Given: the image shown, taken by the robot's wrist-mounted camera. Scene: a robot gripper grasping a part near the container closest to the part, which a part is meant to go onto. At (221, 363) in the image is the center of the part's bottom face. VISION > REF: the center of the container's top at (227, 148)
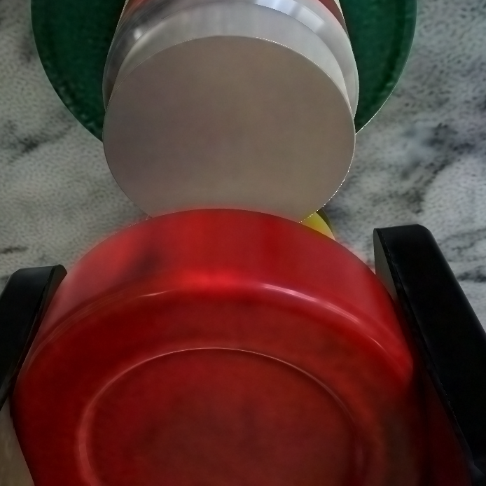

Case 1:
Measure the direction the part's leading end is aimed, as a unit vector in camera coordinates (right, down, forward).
[0.07, -0.40, 0.91]
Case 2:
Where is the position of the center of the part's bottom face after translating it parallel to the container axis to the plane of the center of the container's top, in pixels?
(226, 185)
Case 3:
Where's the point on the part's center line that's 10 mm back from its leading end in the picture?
(219, 432)
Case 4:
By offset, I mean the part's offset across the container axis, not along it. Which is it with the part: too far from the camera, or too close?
Too far from the camera, 7 mm.
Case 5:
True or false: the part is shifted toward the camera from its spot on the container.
False
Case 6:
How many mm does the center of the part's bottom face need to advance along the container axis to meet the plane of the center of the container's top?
34 mm
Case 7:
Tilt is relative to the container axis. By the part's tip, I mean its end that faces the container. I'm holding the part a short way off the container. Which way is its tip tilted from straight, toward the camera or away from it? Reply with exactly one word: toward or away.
away
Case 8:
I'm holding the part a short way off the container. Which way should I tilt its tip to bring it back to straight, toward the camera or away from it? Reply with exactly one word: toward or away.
toward
